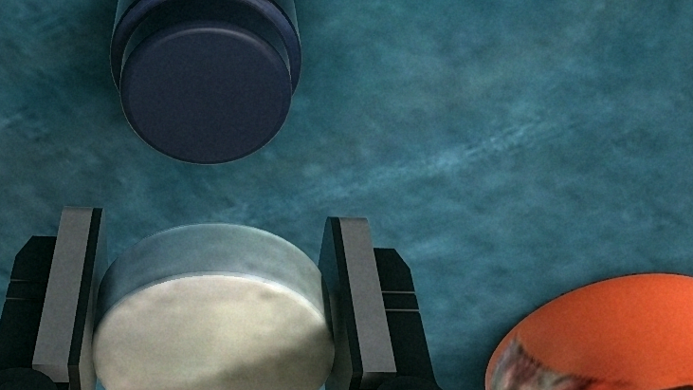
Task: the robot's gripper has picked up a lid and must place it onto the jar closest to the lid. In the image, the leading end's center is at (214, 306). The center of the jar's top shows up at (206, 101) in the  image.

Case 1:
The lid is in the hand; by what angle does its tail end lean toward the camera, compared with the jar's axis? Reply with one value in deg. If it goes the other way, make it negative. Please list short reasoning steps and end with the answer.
Leading end at (214, 306)
10 mm back along its center line: (213, 350)
If it were straight, that would be at (214, 350)
The difference has a component of 0.5 px toward the camera
At about 3.85 px/mm, that's 0.5 / 3.85 = 0.1 mm
Its tail end leans asin(0.1 / 10) = 1° that way, so its leading end points away from the camera
Answer: 1
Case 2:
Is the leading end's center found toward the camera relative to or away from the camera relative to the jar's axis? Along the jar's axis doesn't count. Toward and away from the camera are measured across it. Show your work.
Leading end at (214, 306), jar at (206, 101)
Gap along the axis ≈ 44.7 mm
Pushed straight on, it lands at (214, 147)
Its miss has a component of 45.9 px away from the camera
Scale that way ≈ 4.01 px/mm
Offset = 45.9 / 4.01 = 11.4 mm
Answer: Away
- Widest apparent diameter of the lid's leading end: 231 px
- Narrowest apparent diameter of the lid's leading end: 158 px
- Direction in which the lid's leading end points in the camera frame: [-0.04, -0.71, 0.71]
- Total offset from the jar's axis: 11.6 mm
